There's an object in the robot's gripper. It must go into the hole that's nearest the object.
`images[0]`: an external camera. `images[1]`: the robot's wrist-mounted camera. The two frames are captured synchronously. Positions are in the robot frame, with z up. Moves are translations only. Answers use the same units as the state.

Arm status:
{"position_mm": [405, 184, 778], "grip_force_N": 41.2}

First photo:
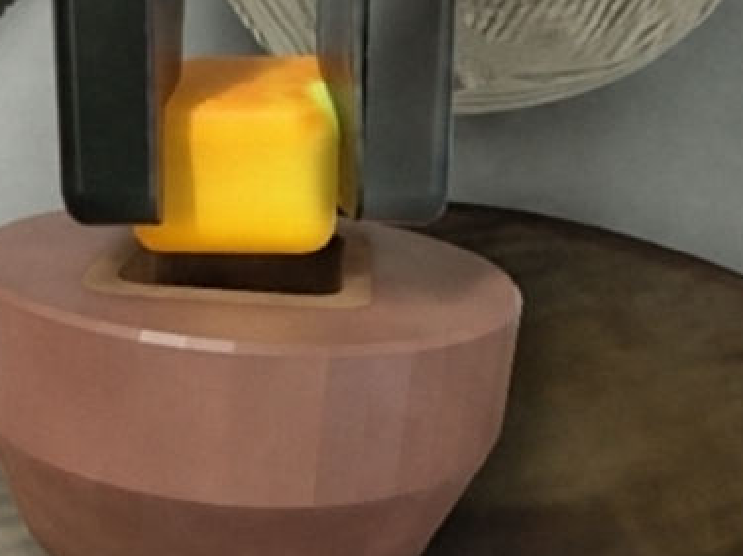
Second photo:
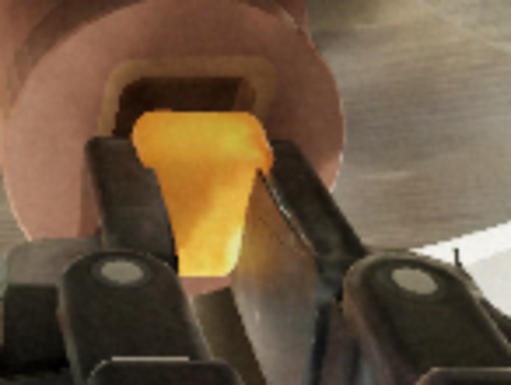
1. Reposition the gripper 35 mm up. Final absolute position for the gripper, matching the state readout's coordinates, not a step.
[405, 184, 813]
